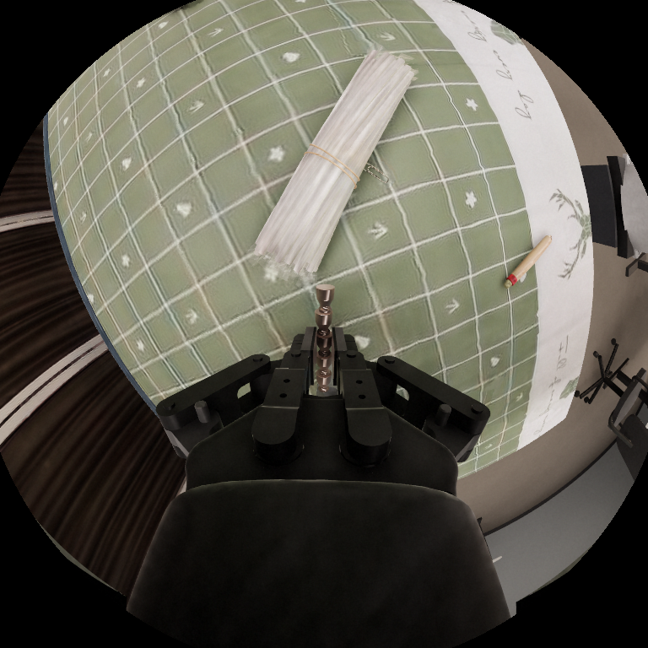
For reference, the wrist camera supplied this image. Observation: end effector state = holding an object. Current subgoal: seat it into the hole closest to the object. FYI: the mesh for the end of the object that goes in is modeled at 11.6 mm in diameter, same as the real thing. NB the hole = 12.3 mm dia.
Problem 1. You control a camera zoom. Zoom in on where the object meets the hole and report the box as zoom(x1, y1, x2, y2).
zoom(260, 320, 360, 420)
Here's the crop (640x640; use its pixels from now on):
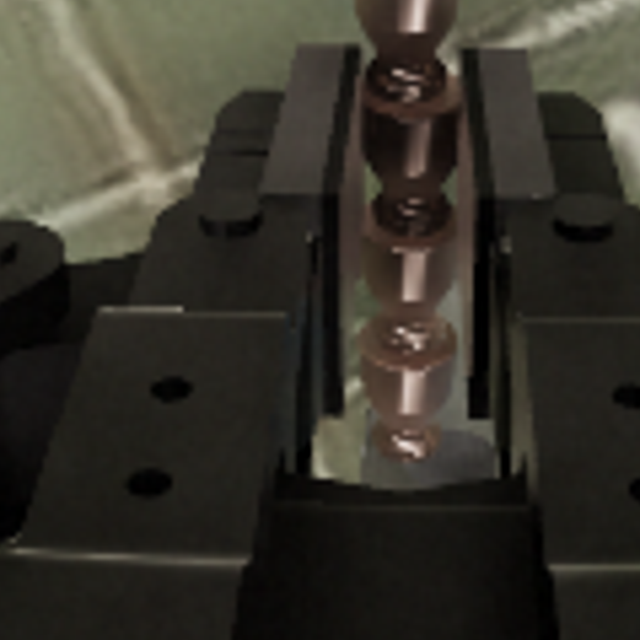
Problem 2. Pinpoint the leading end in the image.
(406, 443)
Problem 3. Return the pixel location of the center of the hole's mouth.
(451, 459)
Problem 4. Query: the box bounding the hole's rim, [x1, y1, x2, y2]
[401, 428, 501, 492]
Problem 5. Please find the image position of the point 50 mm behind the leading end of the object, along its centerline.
(410, 68)
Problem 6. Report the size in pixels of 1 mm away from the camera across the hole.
5.1
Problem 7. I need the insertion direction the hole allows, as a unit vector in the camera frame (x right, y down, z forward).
[-0.09, 0.92, 0.39]
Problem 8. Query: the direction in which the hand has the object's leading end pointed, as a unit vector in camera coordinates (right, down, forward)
[-0.01, 0.90, 0.43]
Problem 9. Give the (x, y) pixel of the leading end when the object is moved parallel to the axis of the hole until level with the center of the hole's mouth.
(404, 466)
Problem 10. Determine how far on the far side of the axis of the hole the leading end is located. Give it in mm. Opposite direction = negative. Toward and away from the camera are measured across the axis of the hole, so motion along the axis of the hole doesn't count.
-2.4
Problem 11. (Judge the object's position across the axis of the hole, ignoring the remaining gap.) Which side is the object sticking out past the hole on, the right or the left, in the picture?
left
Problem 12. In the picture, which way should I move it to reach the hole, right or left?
right
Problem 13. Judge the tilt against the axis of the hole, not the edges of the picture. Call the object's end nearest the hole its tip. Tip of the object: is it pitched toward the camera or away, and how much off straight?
Away, 3°
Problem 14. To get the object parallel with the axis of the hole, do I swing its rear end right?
yes
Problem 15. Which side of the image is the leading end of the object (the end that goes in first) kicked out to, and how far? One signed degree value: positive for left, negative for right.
-4°
